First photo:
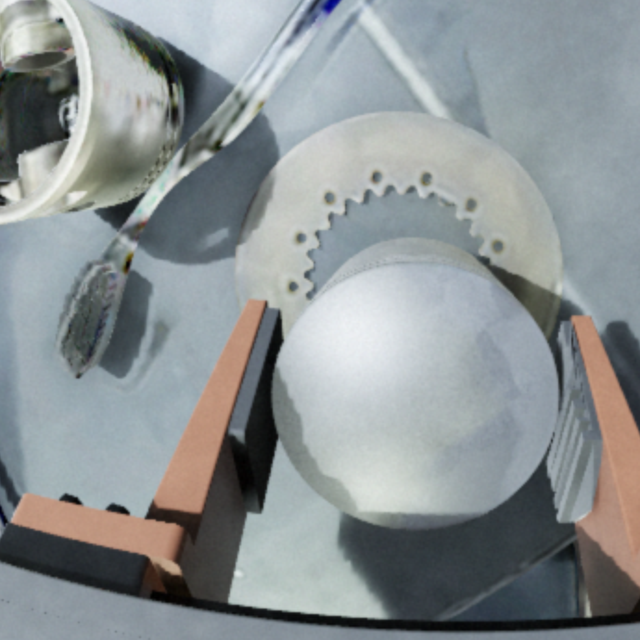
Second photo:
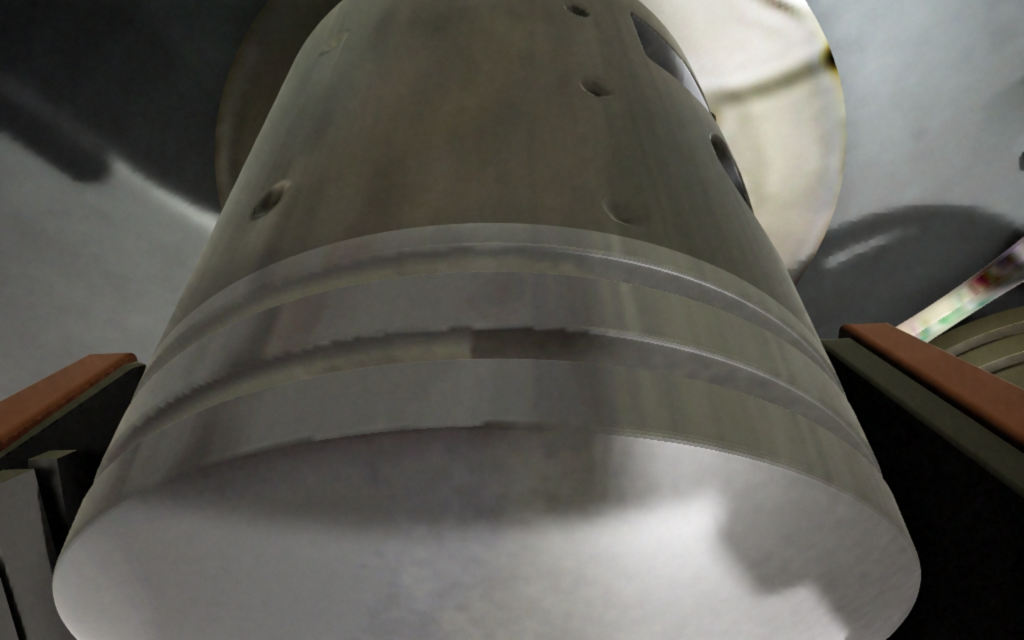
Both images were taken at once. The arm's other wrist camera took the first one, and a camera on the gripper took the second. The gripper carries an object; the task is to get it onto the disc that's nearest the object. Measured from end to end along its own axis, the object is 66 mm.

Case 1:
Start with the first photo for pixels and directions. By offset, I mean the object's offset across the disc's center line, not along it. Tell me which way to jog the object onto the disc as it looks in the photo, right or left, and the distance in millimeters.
Left, 4.4 millimeters
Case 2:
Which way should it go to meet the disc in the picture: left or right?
Left
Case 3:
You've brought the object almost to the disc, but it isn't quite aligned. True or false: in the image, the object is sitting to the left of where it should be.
False
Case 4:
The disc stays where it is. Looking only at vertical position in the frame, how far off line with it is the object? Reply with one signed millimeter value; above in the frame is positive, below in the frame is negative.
-15.3 mm
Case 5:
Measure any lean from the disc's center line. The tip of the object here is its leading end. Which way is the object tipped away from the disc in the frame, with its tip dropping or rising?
dropping
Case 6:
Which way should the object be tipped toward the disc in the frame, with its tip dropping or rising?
rising
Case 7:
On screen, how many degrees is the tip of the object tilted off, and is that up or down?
3°, down
